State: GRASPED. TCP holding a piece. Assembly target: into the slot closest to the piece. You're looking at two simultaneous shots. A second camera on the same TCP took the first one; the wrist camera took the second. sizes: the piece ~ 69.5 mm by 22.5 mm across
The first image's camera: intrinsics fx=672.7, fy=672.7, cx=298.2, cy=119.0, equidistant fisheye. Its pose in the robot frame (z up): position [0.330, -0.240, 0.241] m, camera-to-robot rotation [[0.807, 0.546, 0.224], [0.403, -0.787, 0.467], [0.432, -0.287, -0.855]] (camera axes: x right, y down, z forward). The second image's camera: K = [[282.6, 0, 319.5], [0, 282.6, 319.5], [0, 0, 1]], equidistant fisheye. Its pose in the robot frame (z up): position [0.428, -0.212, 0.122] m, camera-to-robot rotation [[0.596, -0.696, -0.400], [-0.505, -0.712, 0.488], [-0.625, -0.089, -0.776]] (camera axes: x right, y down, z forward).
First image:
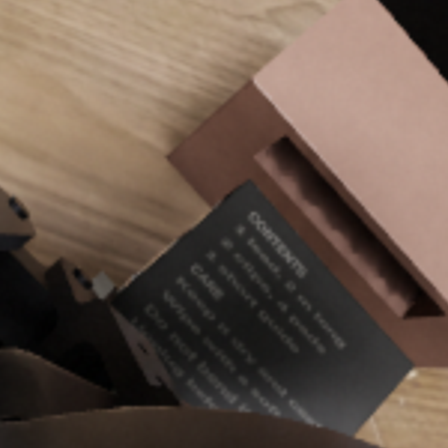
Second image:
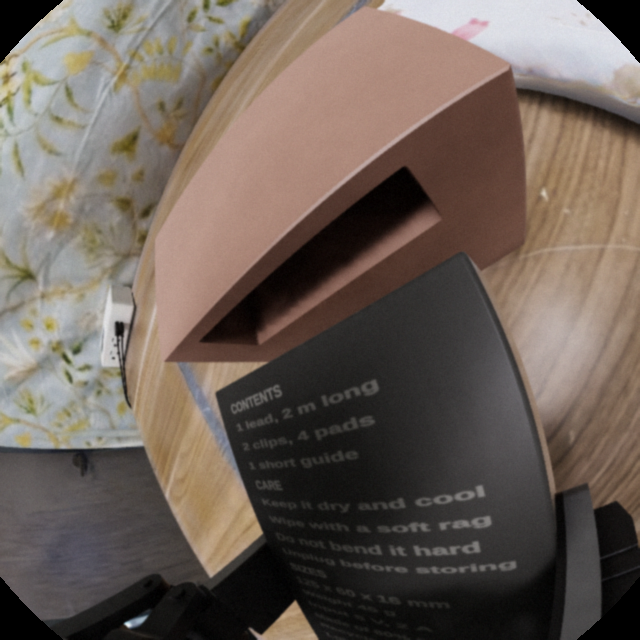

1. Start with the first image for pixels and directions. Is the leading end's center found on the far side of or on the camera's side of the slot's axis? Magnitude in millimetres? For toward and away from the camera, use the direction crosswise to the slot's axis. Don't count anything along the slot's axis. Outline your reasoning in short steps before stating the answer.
The first image: leading end at (320, 279), slot at (349, 235)
The second image: leading end at (328, 344), slot at (306, 284)
Let g be the gap along the axis, d the offset away from the first image's camera, and s the offset to the right in the first image
s ≈ 1.7 mm
In the first image it looks 14.6 mm out along the axis: 0.9 g + 0.45 d = 14.6
In the second image it looks -0.1 mm across the axis (right is positive): 0.78 d + 0.63 s = -0.1
Solving: g = 17.0 mm, d = -1.5 mm
Answer: 1.5 mm to the camera's side
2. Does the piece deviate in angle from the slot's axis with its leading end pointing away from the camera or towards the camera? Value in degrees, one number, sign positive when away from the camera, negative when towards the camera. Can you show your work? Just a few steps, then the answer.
If it were straight, the piece would be seen about 68° from end-on
It's seen about 71° from end-on
Its tail end leans 71 - 68 = 3° away from the camera, so its leading end points towards the camera
Answer: -3
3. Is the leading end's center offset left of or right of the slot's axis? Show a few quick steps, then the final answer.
Leading end at (320, 279), slot at (349, 235)
Gap along the axis ≈ 17.1 mm
Pushed straight in, it lands at (355, 237)
Its miss has a component of 5.8 px right
Scale that way ≈ 3.4 px/mm
Offset = 5.8 / 3.4 = 1.7 mm
Answer: Right
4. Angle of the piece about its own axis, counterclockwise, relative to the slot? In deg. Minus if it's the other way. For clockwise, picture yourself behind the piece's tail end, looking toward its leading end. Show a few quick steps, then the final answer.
Across its leading end, its midline runs from (238, 186) to (396, 364)
Matched to the slot, that would run from (240, 184) to (393, 364)
So it's rolled about 3° counterclockwise
Answer: +3
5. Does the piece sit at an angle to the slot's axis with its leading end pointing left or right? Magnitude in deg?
4° right
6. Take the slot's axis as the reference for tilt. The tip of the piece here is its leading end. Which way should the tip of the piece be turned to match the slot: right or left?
Left
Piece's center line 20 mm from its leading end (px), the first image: (271, 328)
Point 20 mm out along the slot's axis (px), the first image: (307, 284)
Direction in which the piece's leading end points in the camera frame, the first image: [0.67, -0.58, 0.46]
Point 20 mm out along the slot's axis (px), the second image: (333, 359)
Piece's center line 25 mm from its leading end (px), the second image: (366, 453)
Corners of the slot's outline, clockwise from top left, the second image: (198, 342), (405, 164), (443, 218), (259, 345)
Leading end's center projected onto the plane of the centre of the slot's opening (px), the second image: (305, 280)
